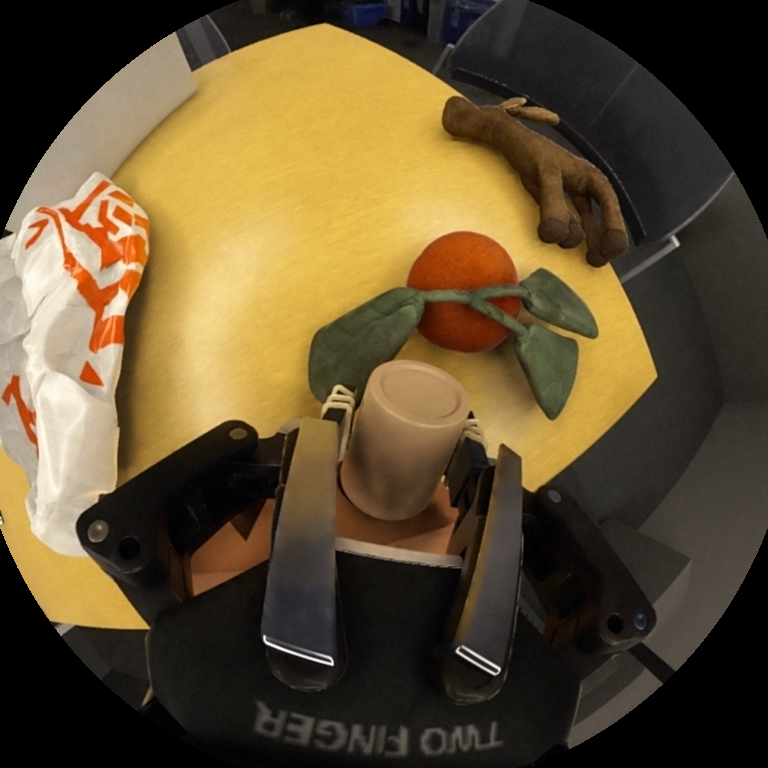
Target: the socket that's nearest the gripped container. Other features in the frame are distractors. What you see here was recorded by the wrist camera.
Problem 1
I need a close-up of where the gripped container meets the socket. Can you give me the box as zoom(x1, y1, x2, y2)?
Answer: zoom(160, 290, 470, 600)
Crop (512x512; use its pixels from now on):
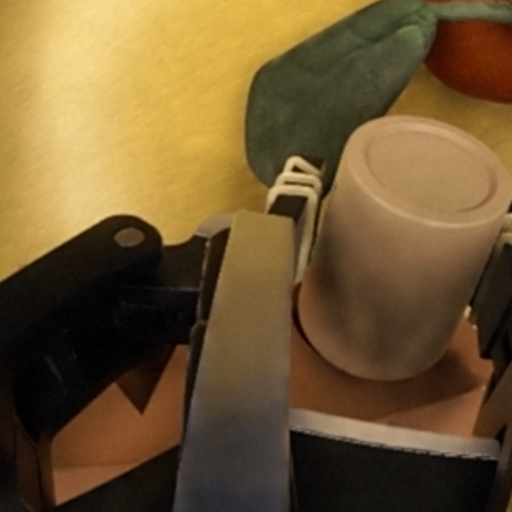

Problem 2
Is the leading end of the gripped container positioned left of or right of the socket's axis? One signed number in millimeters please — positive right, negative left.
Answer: +3.1

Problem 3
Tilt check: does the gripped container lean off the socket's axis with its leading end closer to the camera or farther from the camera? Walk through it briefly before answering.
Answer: Leading end at [377, 309]
50 mm back along its center line: [427, 176]
If it were straight, that would be at [429, 157]
The difference has a component of 16.1 px closer to the camera
At about 2.0 px/mm, that's 16.1 / 2.0 = 8.0 mm
Its rear end leans asin(8.0 / 50) = 9° that way, so its leading end points farther from the camera
=> farther

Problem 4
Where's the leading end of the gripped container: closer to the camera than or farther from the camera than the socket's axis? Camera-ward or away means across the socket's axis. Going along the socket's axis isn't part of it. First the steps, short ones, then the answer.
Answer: Leading end at [377, 309], socket at [365, 312]
Gap along the axis ≈ 7.5 mm
Pushed straight in, it lands at [371, 326]
Its miss has a component of 12.0 px closer to the camera
Scale that way ≈ 2.37 px/mm
Offset = 12.0 / 2.37 = 5.1 mm
=> closer

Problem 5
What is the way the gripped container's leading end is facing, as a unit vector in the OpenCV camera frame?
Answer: [-0.20, 0.79, 0.59]

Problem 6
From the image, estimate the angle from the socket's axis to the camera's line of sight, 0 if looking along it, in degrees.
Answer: 45
